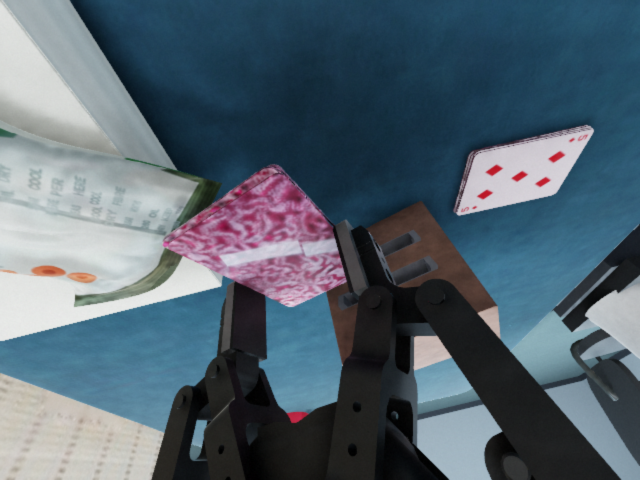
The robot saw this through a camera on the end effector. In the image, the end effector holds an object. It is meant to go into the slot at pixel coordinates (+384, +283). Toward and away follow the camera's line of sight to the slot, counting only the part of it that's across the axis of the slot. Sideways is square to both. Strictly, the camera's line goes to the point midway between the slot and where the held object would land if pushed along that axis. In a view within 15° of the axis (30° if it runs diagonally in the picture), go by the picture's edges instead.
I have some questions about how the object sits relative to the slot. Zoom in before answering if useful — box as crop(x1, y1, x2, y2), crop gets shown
crop(190, 30, 580, 420)
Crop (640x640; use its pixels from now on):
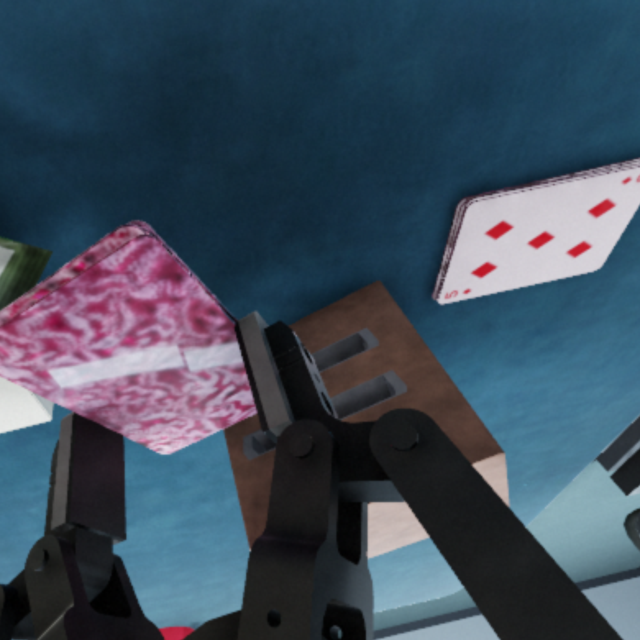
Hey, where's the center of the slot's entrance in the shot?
x=318, y=416
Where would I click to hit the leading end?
x=227, y=419
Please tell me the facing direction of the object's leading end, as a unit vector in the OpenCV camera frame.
[0.51, 0.46, 0.73]
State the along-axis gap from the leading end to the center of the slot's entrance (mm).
35.0 mm
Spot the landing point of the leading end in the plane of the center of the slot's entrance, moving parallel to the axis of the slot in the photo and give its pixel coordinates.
x=265, y=456
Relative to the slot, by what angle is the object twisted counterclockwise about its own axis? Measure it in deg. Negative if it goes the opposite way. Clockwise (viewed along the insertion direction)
-1
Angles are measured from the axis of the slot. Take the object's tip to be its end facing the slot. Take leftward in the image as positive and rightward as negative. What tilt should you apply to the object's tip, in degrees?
5°
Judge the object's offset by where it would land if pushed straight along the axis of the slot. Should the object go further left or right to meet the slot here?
right
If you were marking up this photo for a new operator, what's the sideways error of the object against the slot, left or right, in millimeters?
Left, 28.3 mm
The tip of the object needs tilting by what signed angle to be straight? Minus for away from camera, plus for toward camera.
+5°
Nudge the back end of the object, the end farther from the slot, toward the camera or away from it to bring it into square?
Away from it
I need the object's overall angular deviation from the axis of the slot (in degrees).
7 degrees
